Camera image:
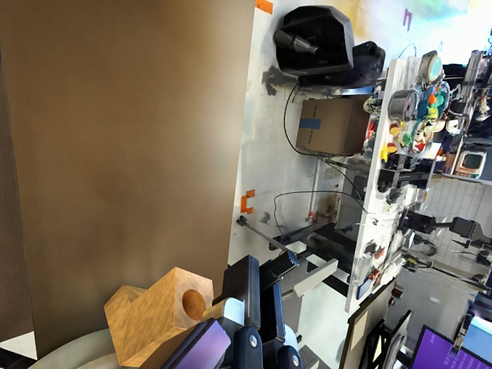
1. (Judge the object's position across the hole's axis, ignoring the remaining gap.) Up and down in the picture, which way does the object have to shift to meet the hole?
Up
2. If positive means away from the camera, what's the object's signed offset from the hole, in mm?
+8.4 mm
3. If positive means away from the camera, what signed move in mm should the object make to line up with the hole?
-8.4 mm
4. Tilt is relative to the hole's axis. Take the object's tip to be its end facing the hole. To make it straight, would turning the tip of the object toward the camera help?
Yes
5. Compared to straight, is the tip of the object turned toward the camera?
No
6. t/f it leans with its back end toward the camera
true
